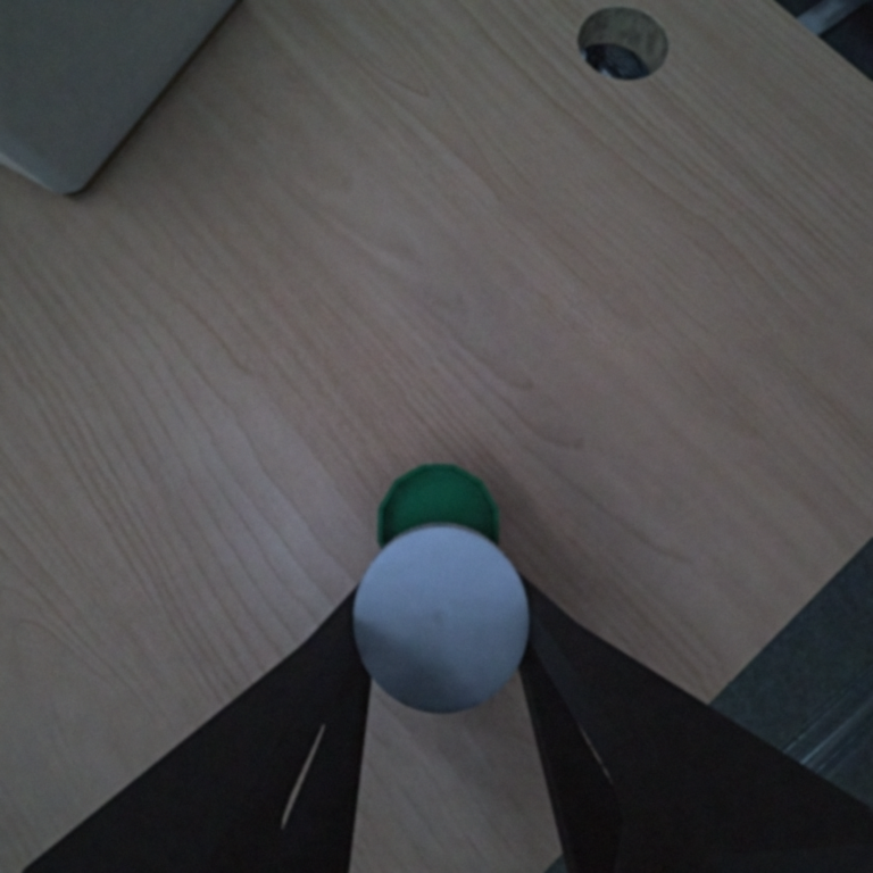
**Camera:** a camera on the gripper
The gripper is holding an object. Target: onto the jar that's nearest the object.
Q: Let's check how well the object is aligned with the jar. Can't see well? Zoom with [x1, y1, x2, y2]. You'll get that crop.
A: [200, 330, 700, 830]
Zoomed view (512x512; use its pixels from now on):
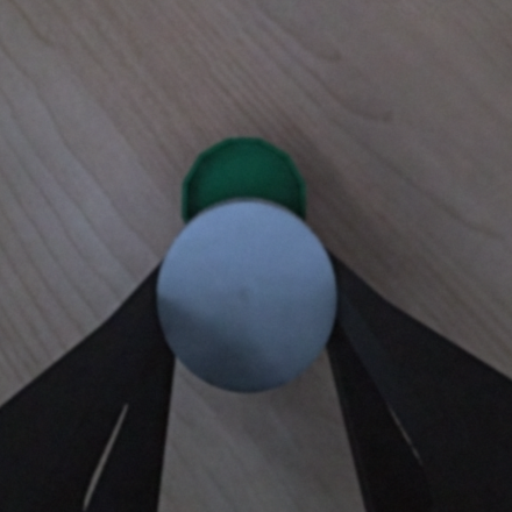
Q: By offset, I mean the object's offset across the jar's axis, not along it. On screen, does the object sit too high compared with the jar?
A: No
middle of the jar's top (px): (243, 200)
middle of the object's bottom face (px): (246, 282)
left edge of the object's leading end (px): (163, 282)
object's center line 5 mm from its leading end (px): (246, 288)
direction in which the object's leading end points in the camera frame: [0.00, 0.16, 0.99]
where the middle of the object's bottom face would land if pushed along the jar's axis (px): (245, 274)
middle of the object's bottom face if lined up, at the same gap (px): (244, 202)
